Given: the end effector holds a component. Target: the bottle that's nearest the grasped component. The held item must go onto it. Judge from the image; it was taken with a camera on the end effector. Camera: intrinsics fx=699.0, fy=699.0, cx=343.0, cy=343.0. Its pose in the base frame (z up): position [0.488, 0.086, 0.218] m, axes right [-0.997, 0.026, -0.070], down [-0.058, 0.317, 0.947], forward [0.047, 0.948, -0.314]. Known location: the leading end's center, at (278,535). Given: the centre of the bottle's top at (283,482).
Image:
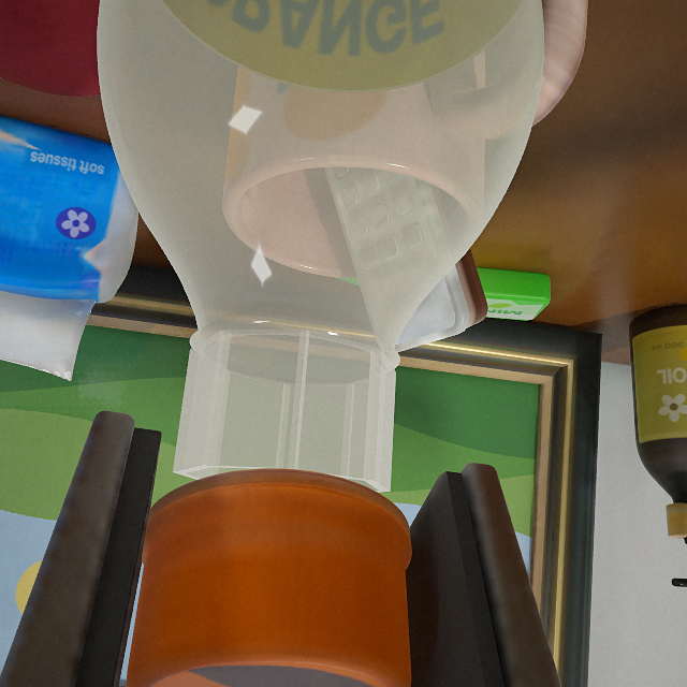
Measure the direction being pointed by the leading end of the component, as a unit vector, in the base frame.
[0.09, 0.40, -0.91]
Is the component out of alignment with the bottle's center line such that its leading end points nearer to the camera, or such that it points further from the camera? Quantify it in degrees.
further, 24°
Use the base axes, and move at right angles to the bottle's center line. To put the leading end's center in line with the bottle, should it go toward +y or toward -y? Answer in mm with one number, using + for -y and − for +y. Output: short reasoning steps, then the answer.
Move to the right ≈ 0.0 mm, along [-0.99, 0.12, 0.00]
Move further from the camera ≈ -0.5 mm, along [0.12, 0.99, 0.00]
y: 0.0 × 0.12 + -0.5 × 0.99 = -0.5 mm
=> 0.5
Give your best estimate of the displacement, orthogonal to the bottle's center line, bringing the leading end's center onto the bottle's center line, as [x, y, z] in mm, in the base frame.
[-0.1, -0.5, 0.0]
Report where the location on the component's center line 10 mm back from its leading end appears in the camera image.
(274,613)
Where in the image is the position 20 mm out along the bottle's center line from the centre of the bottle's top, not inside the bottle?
(267,648)
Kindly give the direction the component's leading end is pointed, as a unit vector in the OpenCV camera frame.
[-0.02, -0.74, 0.67]
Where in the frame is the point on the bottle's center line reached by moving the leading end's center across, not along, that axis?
(278,535)
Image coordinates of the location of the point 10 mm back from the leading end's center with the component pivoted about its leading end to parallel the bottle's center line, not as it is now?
(270,619)
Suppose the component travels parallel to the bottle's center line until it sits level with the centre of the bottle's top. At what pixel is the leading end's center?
(283,483)
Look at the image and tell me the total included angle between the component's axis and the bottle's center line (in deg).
25°
